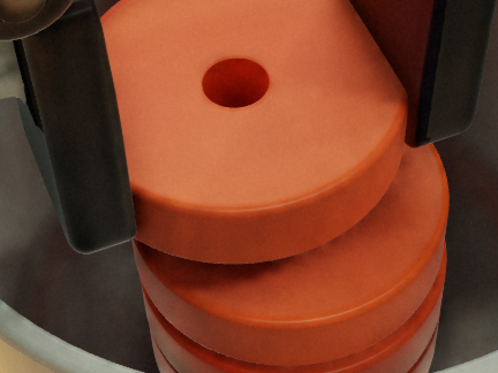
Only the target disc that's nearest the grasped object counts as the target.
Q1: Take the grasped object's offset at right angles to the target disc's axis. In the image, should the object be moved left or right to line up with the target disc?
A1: Right

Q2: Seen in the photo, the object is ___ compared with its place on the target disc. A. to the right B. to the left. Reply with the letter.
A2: B

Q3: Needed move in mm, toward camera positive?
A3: 2.5 mm

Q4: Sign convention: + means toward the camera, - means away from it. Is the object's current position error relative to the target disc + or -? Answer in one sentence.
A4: The error is -.

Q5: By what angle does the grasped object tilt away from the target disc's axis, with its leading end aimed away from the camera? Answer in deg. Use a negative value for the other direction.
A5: -1

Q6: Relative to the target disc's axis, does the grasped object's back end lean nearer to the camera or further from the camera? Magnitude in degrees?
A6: 1 degree further
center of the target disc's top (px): (284, 190)
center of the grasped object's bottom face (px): (236, 136)
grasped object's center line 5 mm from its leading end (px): (235, 107)
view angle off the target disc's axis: 37 degrees
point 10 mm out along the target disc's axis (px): (283, 137)
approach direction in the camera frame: [0.17, 0.54, 0.82]
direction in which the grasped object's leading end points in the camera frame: [0.15, 0.56, 0.81]
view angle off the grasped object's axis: 40 degrees
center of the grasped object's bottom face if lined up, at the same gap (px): (283, 150)
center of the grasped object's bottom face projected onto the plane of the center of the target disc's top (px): (238, 175)
